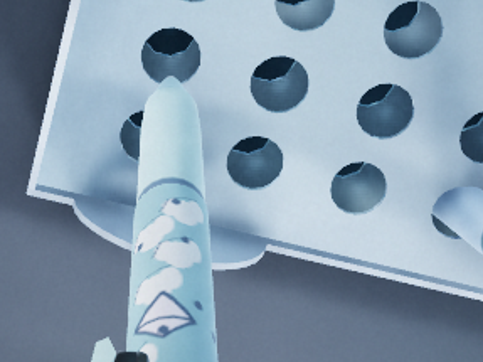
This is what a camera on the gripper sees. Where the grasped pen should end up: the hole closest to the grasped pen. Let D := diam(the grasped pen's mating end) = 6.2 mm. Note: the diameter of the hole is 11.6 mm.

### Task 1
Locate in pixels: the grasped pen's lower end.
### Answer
[170, 81]
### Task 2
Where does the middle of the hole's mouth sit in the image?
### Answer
[170, 56]
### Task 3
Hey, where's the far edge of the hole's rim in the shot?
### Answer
[170, 86]
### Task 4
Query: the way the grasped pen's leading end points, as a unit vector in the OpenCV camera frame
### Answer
[-0.03, -0.47, 0.88]
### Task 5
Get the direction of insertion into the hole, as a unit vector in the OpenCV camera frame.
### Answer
[-0.03, -0.38, 0.92]
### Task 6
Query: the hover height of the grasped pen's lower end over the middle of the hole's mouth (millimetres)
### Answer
11.1 mm
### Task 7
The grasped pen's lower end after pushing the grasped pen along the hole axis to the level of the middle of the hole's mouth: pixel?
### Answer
[170, 65]
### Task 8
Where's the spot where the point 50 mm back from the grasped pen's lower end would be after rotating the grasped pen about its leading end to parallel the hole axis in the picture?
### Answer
[170, 178]
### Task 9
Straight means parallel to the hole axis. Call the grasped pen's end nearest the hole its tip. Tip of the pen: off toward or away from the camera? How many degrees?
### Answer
Toward, 6°
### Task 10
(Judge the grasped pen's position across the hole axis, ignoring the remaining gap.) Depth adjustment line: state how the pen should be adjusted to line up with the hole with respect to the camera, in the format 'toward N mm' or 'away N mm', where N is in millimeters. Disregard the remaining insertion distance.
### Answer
toward 1.7 mm
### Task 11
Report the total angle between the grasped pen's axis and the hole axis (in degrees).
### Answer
6 degrees
